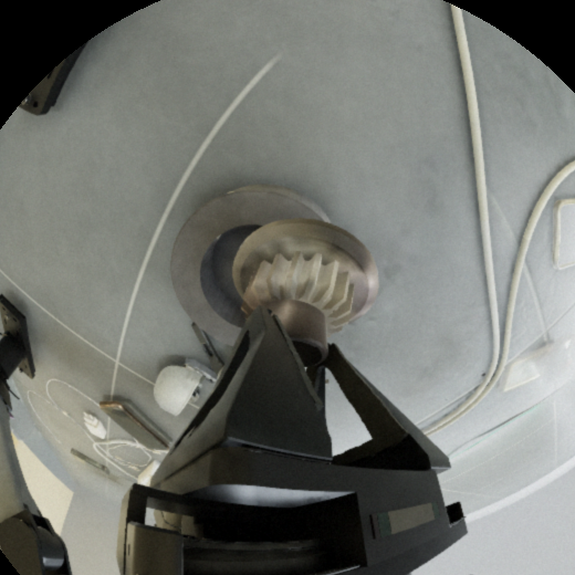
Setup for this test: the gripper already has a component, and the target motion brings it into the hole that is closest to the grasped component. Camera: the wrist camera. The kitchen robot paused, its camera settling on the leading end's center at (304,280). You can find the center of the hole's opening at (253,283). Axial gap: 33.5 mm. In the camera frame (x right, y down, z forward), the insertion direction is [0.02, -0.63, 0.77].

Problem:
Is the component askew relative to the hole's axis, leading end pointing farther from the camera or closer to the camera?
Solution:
closer
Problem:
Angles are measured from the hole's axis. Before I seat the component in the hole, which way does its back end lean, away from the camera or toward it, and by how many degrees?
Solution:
Away from the camera, by 21 degrees.
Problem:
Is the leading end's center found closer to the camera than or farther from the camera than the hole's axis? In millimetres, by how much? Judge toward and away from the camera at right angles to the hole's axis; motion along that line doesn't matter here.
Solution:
27.4 mm closer
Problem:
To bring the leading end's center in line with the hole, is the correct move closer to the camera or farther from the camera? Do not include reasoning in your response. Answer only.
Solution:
farther
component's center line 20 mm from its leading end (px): (299,308)
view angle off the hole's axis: 29 degrees
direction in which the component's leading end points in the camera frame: [0.14, -0.85, 0.50]
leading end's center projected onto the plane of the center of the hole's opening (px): (305,258)
